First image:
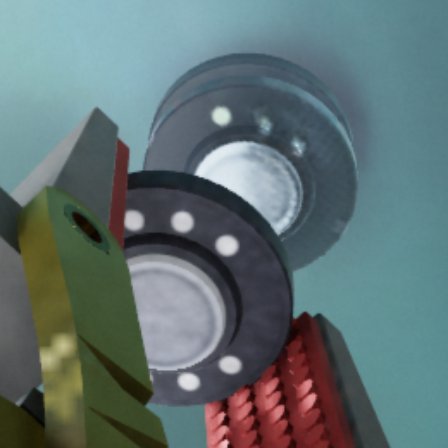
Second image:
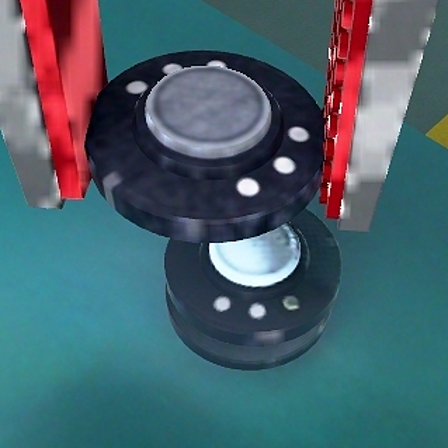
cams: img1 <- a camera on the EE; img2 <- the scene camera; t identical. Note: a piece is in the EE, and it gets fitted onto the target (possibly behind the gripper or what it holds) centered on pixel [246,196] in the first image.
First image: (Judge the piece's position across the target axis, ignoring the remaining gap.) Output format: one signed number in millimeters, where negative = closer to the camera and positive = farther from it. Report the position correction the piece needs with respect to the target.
-1.0

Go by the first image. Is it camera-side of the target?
No.

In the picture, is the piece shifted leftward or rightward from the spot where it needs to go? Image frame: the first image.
It's shifted leftward.

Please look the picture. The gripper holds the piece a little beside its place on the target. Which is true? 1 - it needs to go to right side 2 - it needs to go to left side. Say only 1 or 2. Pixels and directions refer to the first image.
1

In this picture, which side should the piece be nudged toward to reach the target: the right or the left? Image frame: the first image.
It should be nudged toward the right.

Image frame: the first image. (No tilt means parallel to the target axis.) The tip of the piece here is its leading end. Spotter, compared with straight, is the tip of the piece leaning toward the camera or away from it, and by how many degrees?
Toward the camera, 2°
